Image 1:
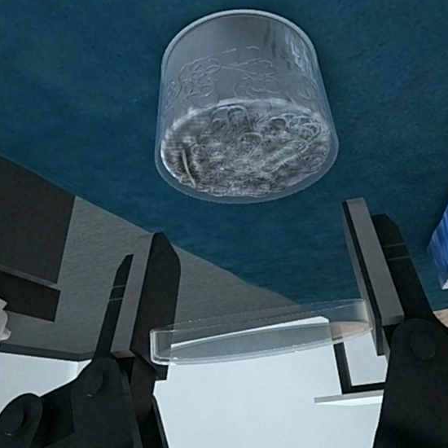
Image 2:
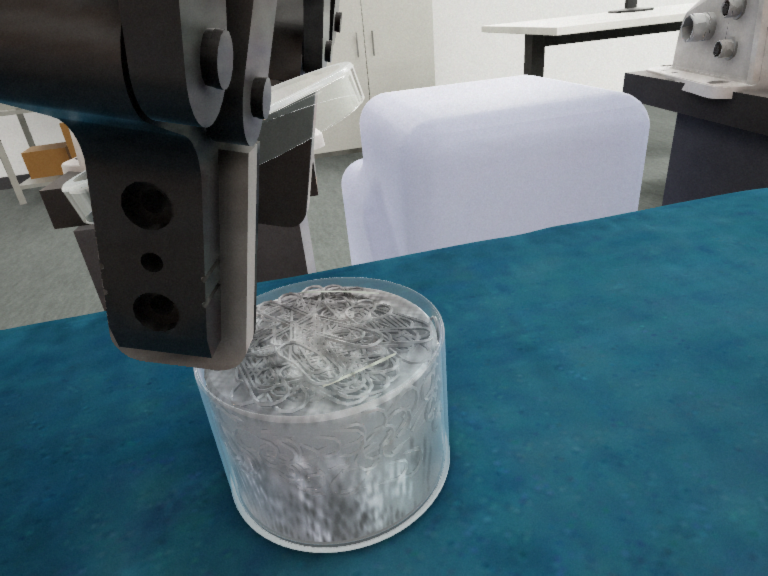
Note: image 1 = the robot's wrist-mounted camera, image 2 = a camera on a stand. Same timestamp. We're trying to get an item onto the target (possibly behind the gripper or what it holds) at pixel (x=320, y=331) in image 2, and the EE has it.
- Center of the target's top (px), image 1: [247, 162]
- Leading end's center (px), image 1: [259, 313]
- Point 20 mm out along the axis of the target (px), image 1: [252, 220]
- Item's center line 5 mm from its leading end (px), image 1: [261, 333]
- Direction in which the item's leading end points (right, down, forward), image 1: [-0.13, -0.92, 0.37]
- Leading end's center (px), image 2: [228, 153]
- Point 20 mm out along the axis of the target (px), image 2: [306, 253]
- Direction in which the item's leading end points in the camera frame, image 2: [0.35, 0.83, 0.44]
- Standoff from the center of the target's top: 42.0 mm
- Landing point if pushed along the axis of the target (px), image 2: [267, 328]
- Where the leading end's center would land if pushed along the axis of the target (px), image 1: [248, 183]
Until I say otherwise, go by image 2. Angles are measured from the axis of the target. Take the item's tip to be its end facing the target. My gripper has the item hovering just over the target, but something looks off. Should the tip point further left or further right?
Further left.
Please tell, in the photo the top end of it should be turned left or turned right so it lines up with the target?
right
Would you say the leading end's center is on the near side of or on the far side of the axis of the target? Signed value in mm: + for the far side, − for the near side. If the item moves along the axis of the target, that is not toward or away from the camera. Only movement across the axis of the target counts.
+6.2
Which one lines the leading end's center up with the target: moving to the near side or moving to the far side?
Near side
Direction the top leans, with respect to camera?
Away from the camera.
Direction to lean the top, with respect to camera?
Toward the camera.
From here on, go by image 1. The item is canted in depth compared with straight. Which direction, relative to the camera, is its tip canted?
Toward the camera
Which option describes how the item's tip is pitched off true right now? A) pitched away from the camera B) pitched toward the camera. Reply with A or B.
B
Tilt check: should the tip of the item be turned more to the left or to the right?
right
